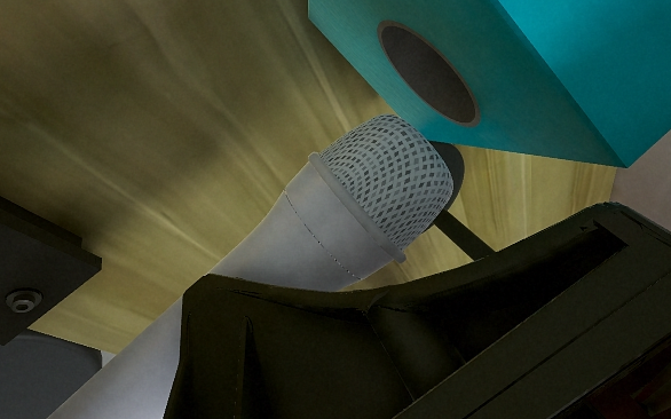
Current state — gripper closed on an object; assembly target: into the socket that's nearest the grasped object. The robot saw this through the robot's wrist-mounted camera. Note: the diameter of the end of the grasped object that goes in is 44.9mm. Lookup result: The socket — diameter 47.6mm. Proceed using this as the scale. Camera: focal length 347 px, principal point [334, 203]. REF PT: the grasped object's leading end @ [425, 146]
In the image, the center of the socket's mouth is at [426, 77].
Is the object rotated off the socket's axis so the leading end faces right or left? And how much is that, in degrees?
4.4° right

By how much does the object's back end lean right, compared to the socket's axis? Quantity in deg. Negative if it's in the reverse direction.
-4.4

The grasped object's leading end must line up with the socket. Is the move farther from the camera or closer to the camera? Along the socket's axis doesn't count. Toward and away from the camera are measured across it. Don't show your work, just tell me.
Farther

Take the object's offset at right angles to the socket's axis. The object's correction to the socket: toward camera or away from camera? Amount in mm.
Away from camera, 11.1 mm.

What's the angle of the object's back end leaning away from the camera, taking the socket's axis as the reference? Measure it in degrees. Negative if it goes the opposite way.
-1.2

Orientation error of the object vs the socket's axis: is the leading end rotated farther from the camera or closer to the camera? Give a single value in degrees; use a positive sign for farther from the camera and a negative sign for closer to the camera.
1.2

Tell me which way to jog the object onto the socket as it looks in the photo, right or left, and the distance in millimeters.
Left, 17.4 millimeters

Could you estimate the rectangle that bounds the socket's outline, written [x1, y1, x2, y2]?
[381, 26, 475, 123]

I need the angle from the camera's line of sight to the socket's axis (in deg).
72.4

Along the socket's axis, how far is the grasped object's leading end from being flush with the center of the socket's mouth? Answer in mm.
20.4 mm

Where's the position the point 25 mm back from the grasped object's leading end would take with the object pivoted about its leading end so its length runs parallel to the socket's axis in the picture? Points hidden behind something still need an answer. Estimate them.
[374, 196]

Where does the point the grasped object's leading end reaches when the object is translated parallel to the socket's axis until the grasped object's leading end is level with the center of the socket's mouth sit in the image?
[467, 104]
